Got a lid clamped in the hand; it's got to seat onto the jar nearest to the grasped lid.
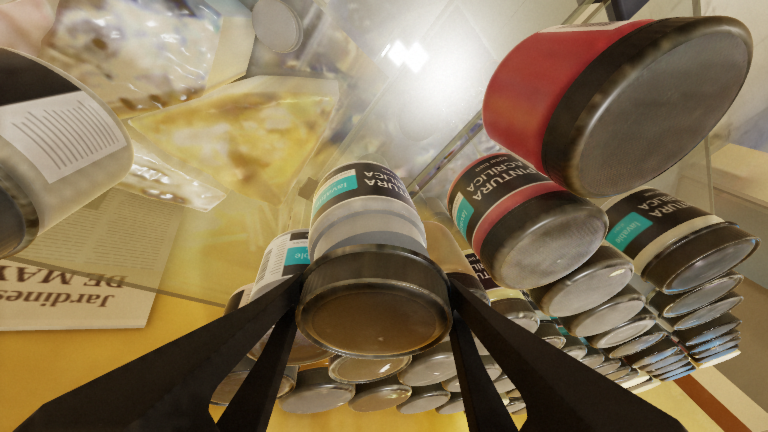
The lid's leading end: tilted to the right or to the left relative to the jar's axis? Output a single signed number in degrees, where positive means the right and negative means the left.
10
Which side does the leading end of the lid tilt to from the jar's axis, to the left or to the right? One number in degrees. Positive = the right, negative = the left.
10
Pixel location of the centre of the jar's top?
x=373, y=275
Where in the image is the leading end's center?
x=375, y=296
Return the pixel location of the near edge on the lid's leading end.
x=366, y=243
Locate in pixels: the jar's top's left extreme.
x=314, y=286
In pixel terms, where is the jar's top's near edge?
x=366, y=231
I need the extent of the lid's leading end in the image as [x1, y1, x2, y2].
[300, 243, 450, 331]
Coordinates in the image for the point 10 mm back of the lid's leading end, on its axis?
x=374, y=316
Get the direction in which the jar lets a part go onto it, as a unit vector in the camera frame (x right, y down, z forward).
[-0.17, -0.60, 0.78]
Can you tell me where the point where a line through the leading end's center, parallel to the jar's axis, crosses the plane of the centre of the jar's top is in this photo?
x=372, y=276
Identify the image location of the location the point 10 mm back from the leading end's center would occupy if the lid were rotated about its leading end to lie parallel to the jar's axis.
x=378, y=315
